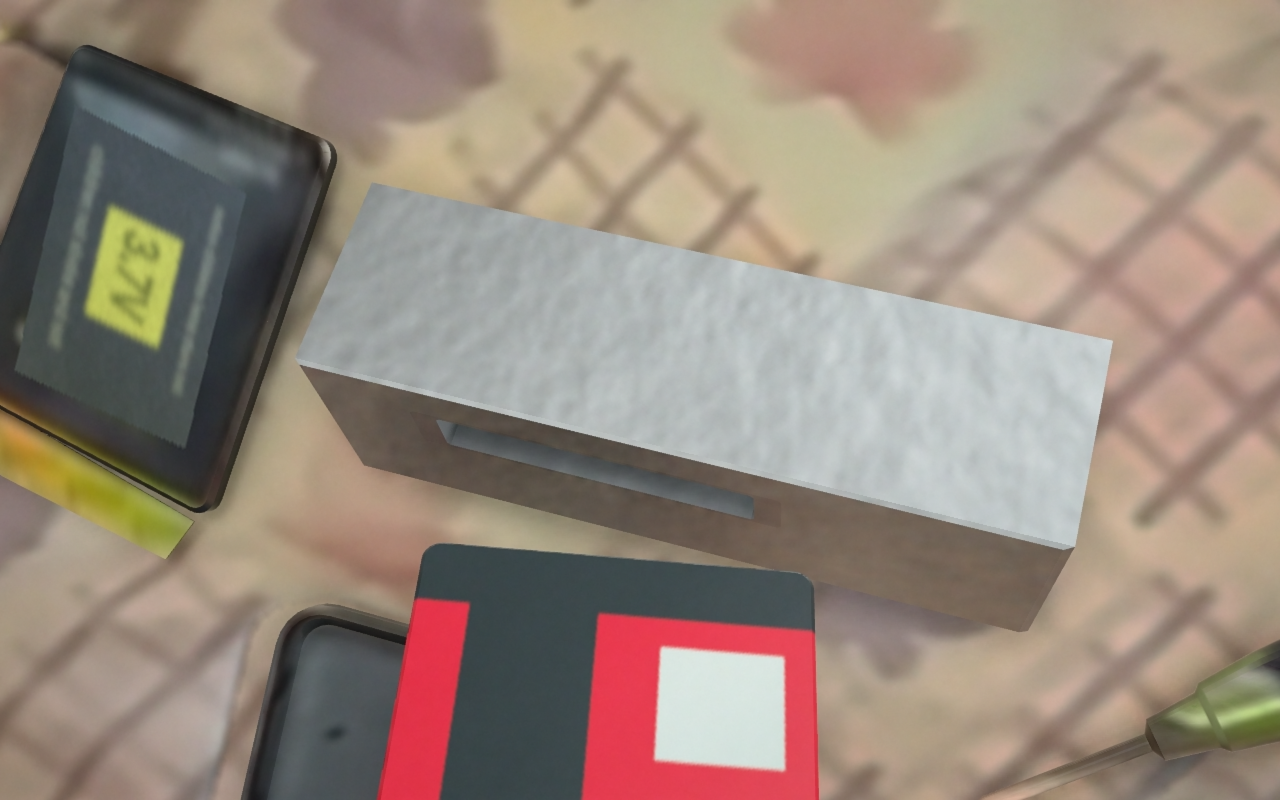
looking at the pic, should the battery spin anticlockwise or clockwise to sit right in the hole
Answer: anticlockwise

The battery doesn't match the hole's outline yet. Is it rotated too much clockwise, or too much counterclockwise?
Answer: It's rotated too much clockwise.

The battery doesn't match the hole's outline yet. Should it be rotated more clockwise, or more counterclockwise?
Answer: It should be rotated more counterclockwise.

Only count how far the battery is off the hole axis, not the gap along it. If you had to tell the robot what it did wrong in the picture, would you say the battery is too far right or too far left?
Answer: I'd say it's too far right.

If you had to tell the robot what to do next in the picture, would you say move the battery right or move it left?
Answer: I'd say move it left.

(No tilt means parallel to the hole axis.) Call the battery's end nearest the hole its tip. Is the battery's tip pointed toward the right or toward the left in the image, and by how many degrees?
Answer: Toward the left, 10.5°

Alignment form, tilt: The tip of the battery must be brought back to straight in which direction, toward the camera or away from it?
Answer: The tip must be brought back 17.9° toward the camera.

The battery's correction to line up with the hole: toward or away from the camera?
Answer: Away

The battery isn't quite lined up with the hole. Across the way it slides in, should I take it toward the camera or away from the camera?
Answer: away
